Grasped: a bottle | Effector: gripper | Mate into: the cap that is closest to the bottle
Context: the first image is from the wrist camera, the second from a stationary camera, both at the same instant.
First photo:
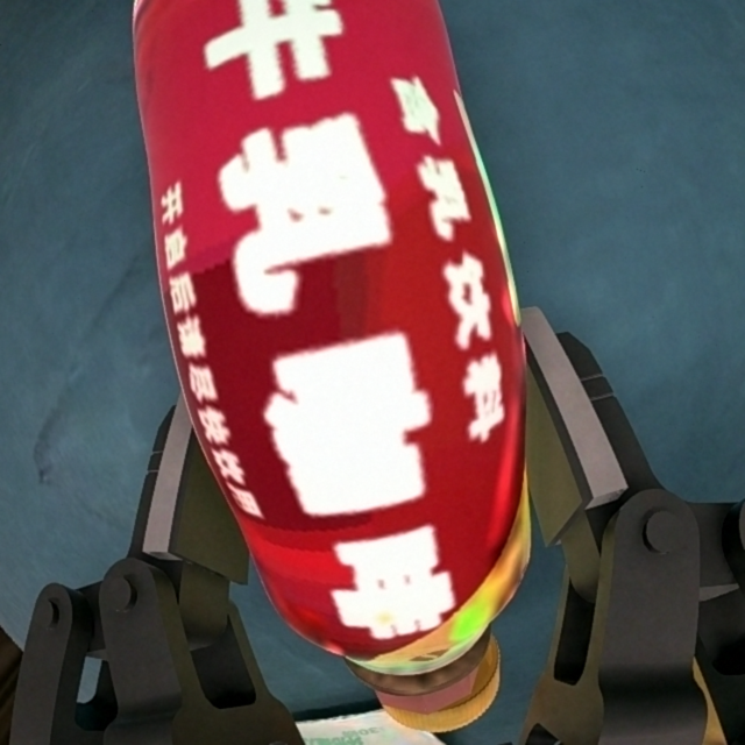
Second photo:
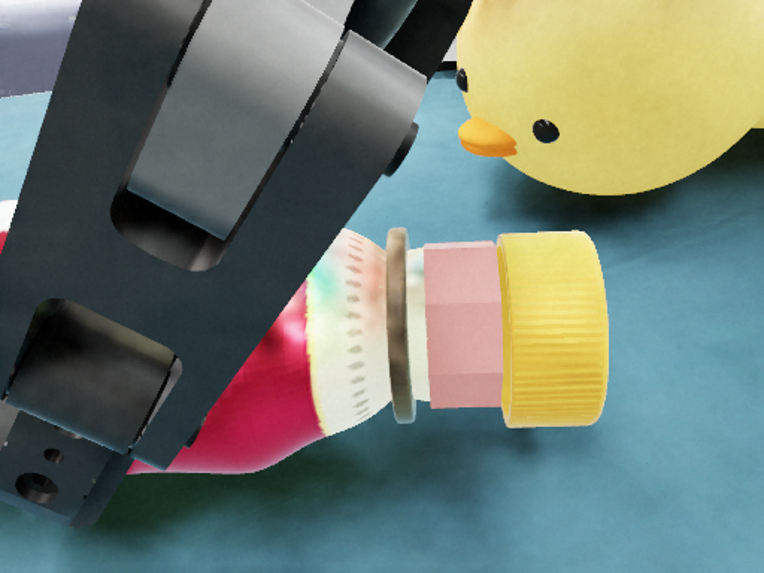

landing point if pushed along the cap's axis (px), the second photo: (503, 321)
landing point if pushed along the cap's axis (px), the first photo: (424, 669)
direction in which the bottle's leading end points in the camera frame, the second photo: [1.00, -0.04, -0.08]
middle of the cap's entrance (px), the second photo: (502, 330)
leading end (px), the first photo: (423, 667)
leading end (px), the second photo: (496, 321)
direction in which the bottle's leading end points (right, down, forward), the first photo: [0.20, 0.96, 0.21]
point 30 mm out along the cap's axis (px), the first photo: (418, 590)
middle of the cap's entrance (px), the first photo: (432, 657)
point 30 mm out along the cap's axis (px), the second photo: (346, 335)
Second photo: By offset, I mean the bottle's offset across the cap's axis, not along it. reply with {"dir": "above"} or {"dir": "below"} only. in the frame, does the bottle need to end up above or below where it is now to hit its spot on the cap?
{"dir": "below"}
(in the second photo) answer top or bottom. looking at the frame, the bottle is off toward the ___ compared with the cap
top
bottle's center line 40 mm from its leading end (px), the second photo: (284, 329)
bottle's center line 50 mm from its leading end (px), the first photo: (391, 532)
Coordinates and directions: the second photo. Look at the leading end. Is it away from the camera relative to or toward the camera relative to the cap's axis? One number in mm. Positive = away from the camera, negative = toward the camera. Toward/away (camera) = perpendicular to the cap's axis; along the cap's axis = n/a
-4.3
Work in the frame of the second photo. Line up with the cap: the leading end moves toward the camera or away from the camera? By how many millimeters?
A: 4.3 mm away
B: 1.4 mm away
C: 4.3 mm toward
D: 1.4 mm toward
A
